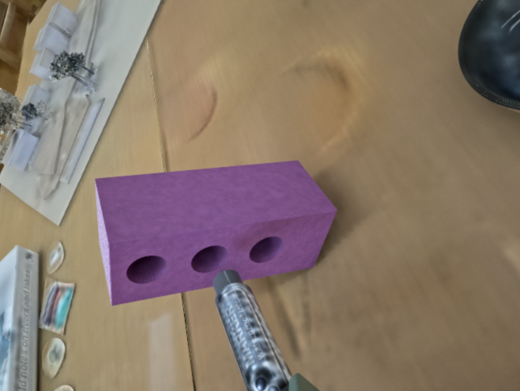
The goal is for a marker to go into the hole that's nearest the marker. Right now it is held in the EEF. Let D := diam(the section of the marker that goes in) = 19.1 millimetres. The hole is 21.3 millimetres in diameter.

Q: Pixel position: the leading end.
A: [222, 271]
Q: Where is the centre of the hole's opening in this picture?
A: [210, 259]
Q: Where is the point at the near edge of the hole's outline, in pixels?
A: [204, 248]
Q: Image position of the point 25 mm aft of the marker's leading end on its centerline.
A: [236, 305]
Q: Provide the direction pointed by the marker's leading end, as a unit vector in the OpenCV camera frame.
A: [-0.28, -0.55, 0.79]
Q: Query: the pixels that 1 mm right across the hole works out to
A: 1.9
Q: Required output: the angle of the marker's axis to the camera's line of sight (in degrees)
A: 45°
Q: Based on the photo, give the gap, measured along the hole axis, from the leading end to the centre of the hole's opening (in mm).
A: 10.2 mm
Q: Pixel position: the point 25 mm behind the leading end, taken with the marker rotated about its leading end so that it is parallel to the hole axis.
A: [239, 309]
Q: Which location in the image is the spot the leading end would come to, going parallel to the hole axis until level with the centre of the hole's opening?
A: [216, 257]
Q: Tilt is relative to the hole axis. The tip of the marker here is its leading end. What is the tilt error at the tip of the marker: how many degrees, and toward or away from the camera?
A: 9° away from the camera
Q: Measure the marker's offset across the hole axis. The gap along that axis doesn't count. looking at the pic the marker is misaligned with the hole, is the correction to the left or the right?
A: to the left
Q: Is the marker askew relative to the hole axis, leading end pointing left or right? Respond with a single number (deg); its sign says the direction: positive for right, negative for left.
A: 1
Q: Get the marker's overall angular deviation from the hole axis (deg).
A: 9°
